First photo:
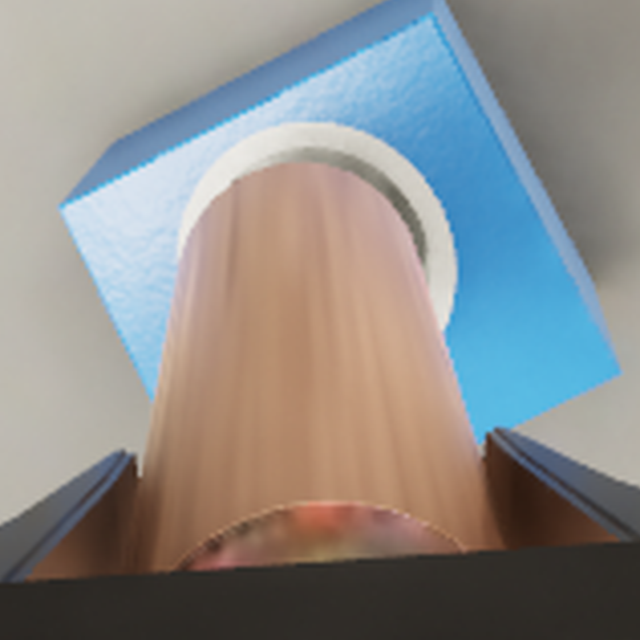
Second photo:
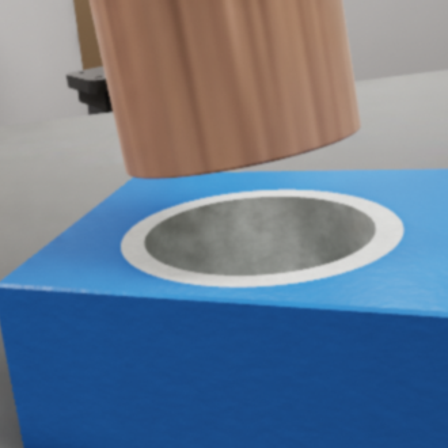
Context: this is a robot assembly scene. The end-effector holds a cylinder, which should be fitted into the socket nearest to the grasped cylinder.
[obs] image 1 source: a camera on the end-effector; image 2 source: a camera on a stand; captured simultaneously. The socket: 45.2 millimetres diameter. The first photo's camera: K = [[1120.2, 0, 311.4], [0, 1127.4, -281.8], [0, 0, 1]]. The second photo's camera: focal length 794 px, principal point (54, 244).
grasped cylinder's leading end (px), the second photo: (239, 149)
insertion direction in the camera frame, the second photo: [0.15, 0.93, 0.33]
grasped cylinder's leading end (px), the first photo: (298, 286)
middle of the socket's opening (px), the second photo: (255, 231)
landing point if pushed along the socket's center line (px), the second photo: (245, 238)
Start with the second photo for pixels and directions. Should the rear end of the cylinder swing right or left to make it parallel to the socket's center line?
right
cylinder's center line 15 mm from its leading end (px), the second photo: (225, 70)
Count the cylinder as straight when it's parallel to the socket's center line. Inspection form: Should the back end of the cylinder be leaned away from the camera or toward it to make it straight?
The back end should be leaned 6° toward the camera.
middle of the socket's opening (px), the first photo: (314, 265)
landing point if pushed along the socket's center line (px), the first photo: (309, 244)
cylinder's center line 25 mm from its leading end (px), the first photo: (303, 358)
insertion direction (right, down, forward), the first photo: [0.10, 0.05, 0.99]
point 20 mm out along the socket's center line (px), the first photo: (303, 314)
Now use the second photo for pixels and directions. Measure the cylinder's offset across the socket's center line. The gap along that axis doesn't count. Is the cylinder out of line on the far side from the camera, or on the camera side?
On the camera side, 3.6 mm.
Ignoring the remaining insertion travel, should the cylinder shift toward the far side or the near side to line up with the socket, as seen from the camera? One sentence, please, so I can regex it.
It should shift toward the far side.
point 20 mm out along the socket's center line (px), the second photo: (248, 135)
